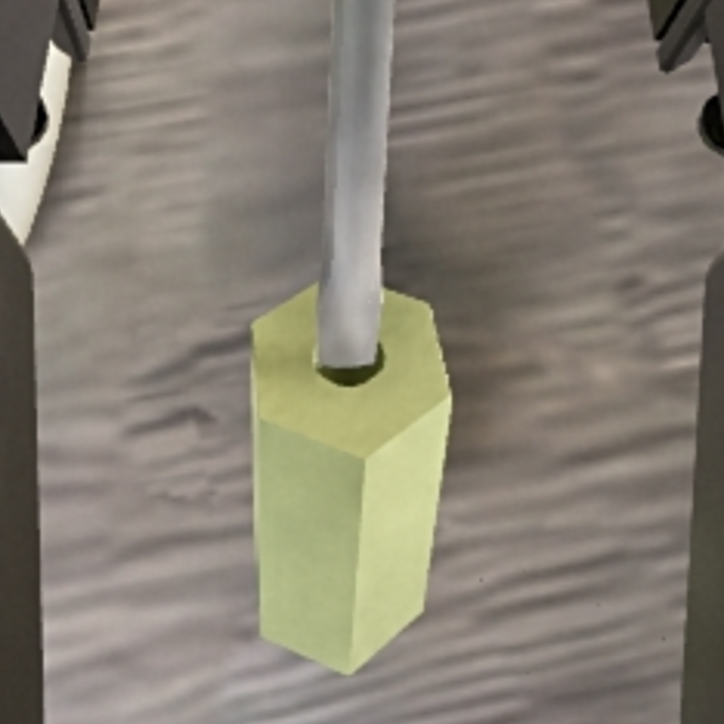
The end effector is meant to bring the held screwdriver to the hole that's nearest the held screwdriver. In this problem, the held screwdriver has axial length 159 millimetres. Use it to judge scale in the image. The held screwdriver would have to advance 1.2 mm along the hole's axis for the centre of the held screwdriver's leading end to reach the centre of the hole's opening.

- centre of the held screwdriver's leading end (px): (346, 364)
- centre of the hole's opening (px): (349, 357)
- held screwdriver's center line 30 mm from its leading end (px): (360, 82)
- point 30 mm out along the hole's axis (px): (361, 141)
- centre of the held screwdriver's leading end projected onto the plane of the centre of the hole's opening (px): (345, 371)

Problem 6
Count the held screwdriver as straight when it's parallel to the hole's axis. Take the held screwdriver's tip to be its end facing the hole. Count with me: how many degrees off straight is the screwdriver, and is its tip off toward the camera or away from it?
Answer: 18.6 degrees, toward the camera.

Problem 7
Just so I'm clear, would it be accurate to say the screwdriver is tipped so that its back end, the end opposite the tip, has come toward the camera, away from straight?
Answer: No

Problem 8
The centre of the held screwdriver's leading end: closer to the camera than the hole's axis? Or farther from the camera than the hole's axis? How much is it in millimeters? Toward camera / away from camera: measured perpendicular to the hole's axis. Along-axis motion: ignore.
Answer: closer, 1.6 mm

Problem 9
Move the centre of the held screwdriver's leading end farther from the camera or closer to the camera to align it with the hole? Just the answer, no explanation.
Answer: farther
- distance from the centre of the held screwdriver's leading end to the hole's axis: 1.6 mm
